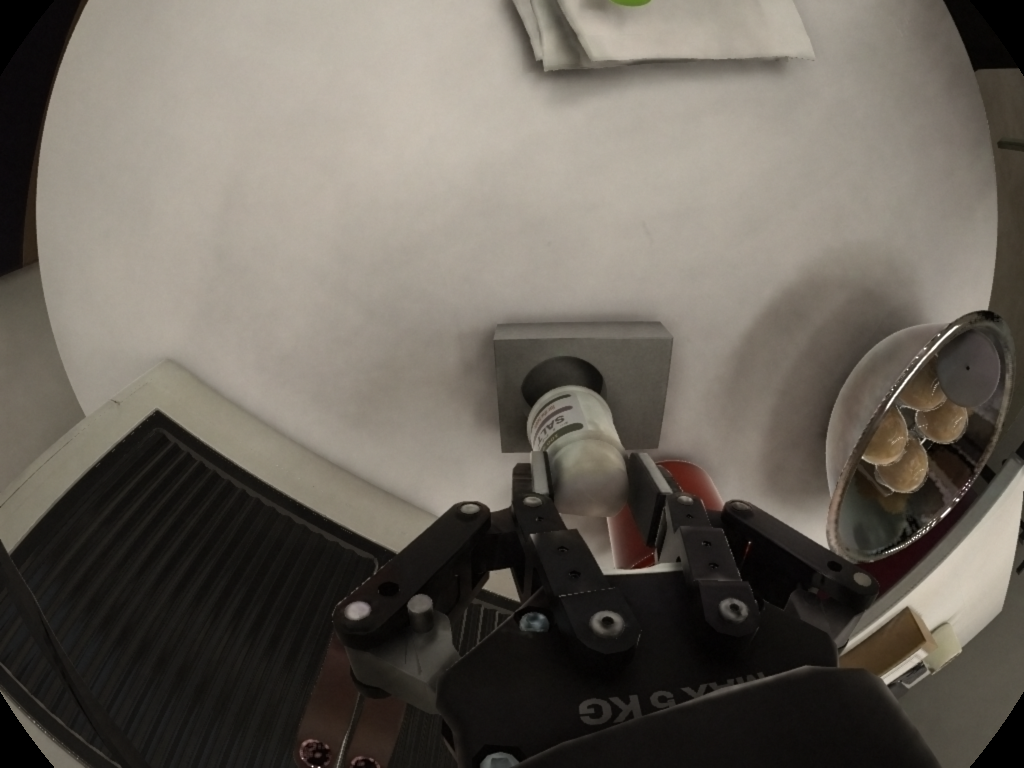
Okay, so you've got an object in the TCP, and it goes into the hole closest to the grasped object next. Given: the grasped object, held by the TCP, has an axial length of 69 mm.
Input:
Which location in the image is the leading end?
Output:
[569, 425]
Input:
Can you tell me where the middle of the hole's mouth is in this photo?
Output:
[563, 396]
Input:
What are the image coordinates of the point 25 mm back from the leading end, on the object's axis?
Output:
[577, 447]
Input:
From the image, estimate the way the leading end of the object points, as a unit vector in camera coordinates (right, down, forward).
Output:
[-0.02, -0.31, 0.95]
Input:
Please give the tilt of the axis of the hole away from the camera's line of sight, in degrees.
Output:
29
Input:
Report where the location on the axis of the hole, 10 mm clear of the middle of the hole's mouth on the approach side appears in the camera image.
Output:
[564, 406]
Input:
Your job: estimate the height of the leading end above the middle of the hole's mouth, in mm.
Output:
6.0
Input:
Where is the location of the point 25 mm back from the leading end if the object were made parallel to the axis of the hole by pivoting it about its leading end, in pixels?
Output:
[573, 454]
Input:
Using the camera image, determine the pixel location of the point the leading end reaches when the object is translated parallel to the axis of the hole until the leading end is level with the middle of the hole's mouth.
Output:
[568, 419]
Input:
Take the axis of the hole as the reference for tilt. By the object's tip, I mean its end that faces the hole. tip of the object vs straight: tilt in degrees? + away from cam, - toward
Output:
+8°
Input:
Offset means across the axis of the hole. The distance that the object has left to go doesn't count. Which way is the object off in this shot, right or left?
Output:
It's off to the right.
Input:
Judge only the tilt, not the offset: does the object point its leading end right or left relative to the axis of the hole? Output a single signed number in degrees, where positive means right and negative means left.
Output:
-5
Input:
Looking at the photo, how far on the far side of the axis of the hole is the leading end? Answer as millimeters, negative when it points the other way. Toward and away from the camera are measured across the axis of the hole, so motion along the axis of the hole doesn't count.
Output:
14.1
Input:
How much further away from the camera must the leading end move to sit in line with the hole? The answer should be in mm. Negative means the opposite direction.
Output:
-14.1
